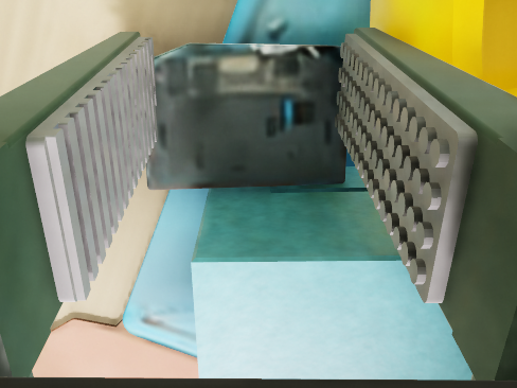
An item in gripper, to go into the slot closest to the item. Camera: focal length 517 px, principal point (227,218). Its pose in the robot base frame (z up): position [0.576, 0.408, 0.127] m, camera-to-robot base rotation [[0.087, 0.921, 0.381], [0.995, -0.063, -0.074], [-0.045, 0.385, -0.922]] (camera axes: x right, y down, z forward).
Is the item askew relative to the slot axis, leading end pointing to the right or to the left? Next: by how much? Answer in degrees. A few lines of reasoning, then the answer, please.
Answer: Leading end at (247,187)
30 mm back along its center line: (245,57)
If it were straight, that would be at (244,57)
The difference has a component of 0.6 px to the left
At about 4.46 px/mm, that's 0.6 / 4.46 = 0.1 mm
Its back end leans asin(0.1 / 30) = 0° that way
Answer: 0 degrees
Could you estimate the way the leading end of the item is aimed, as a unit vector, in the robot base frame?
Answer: [0.99, -0.06, 0.11]
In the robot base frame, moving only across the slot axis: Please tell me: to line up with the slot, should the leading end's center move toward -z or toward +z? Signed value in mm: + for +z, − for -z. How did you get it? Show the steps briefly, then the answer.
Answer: Move to the right ≈ 30.0 mm, along [0.05, 0.99, 0.11]
Move away from the viewer ≈ 1.3 mm, along [0.01, 0.11, -0.99]
z: 30.0 × 0.11 + 1.3 × -0.99 = 2.0 mm
Answer: 2.0
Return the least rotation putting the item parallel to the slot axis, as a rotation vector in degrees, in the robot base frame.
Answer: [0, 6, 0]
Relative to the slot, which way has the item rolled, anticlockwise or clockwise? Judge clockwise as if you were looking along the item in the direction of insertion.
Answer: Anticlockwise
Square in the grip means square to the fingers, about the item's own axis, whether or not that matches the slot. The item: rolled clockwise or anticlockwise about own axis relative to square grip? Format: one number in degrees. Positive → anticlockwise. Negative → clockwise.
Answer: 7
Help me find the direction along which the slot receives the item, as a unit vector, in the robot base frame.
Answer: [1.00, -0.05, 0.00]
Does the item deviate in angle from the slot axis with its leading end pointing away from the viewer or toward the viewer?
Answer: Toward
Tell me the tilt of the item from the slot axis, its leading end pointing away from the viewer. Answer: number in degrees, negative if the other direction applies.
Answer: -6
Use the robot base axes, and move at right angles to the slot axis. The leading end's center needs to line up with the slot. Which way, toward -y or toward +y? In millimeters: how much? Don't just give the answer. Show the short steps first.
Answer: Move to the right ≈ 30.0 mm, along [0.05, 0.99, 0.11]
Move away from the viewer ≈ 1.3 mm, along [0.01, 0.11, -0.99]
y: 30.0 × 0.99 + 1.3 × 0.11 = 29.8 mm
Answer: +y, 29.8 mm
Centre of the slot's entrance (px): (374,189)
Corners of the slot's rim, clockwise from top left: (269,189), (478,185), (482,189), (270,193)
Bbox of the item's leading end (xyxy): [146, 182, 345, 192]
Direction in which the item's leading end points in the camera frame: [0.02, 0.96, 0.29]
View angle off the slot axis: 71 degrees
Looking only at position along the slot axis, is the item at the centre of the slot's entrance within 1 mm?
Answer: Yes
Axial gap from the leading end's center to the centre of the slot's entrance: 0.5 mm
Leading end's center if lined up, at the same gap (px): (374,187)
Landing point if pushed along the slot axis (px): (247,188)
